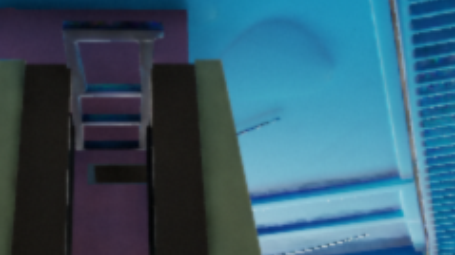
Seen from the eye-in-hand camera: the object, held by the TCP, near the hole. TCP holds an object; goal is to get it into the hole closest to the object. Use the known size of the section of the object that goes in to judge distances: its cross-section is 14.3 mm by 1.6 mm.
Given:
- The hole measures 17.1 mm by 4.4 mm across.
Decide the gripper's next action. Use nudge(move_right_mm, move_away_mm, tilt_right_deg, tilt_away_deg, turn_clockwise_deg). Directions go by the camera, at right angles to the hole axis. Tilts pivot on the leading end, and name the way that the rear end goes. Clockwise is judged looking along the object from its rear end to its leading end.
nudge(3.7, 5.0, -1, -1, 1)

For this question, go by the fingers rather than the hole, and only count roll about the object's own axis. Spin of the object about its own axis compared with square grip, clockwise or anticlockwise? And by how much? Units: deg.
Clockwise, 1 deg

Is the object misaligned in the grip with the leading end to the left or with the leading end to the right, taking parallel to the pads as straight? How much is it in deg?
Right, 2 deg
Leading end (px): (112, 146)
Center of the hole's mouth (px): (132, 173)
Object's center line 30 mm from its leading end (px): (107, 54)
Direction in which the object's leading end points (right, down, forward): [-0.05, 0.62, 0.78]
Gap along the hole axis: 21.6 mm
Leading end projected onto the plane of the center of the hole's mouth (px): (116, 196)
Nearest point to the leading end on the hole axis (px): (129, 123)
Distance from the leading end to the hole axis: 6.2 mm
